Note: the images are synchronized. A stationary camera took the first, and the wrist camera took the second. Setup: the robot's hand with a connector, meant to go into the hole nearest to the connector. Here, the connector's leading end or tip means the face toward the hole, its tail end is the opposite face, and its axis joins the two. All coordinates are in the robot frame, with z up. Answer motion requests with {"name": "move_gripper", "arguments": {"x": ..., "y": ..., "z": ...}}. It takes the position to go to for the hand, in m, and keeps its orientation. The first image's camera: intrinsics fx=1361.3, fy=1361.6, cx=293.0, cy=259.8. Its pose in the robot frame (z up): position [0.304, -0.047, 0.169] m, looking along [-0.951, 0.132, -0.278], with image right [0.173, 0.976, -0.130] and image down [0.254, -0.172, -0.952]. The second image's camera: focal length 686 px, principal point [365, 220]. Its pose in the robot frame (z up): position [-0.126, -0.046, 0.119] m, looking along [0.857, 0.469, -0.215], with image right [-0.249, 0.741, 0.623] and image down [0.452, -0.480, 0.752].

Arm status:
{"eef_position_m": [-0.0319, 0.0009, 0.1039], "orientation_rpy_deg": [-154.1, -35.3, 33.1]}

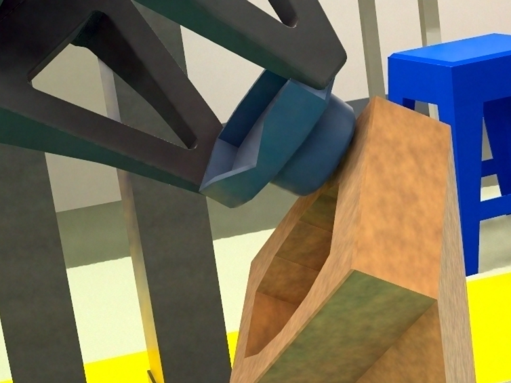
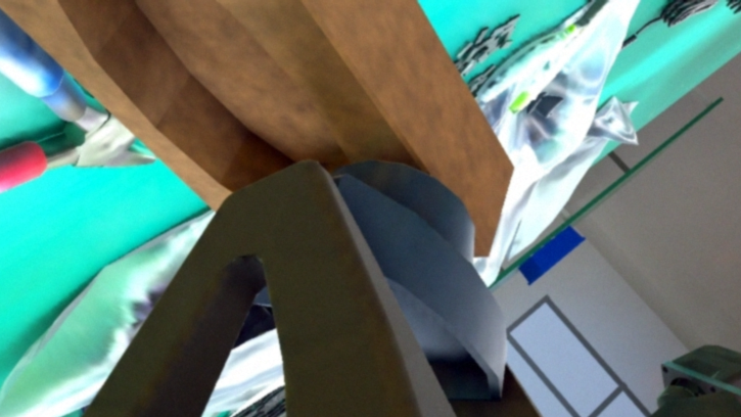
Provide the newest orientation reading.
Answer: [-154.1, -35.3, 33.1]
